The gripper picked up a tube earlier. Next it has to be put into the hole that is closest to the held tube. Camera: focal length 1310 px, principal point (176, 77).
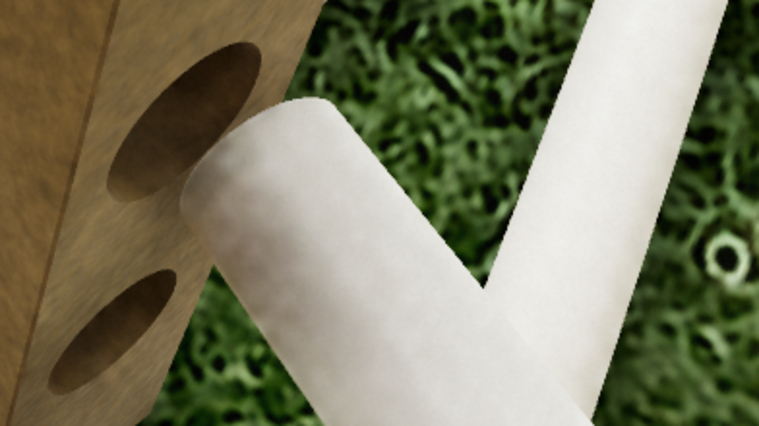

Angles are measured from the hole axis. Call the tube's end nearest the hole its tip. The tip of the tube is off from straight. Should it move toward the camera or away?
toward
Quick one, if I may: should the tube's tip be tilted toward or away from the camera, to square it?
Toward
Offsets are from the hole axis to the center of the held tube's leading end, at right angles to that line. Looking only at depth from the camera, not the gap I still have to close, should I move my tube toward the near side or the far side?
Toward the near side.
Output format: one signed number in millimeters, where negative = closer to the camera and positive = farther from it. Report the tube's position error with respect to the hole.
20
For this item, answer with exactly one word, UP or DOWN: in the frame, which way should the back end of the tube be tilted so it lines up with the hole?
UP
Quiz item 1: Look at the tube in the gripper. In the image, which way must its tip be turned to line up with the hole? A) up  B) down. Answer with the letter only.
B
